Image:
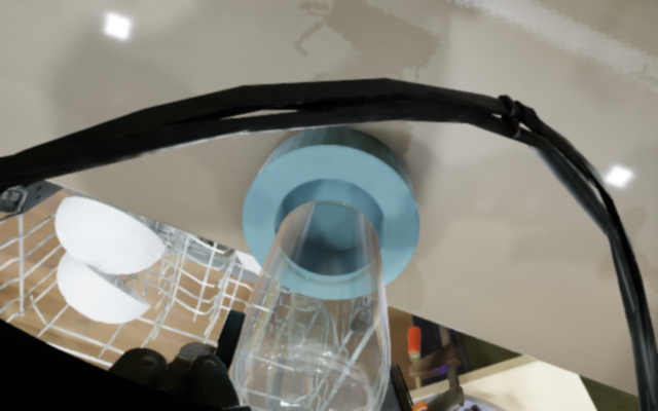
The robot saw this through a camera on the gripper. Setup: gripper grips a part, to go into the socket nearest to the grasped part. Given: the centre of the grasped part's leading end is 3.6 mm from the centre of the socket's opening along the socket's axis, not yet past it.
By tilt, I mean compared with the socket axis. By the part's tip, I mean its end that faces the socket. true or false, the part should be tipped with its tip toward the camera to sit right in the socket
false
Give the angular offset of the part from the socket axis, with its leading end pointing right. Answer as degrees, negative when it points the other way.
-1
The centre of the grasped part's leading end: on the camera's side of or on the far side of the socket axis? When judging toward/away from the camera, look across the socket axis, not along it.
Far side
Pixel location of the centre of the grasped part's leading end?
(328, 243)
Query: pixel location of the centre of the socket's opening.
(329, 230)
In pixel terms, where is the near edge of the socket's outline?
(337, 179)
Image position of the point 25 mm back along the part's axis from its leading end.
(324, 268)
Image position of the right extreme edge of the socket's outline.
(384, 239)
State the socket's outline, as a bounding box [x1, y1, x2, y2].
[274, 178, 385, 275]
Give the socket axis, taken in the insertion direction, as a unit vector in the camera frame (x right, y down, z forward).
[0.08, -0.45, 0.89]
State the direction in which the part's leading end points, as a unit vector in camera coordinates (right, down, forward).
[0.08, -0.49, 0.87]
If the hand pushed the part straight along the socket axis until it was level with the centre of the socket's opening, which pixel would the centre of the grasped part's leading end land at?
(328, 240)
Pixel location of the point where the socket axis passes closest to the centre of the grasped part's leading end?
(329, 232)
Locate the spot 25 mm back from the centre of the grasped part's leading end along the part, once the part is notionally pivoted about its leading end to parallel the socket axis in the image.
(324, 266)
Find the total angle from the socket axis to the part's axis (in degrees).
3
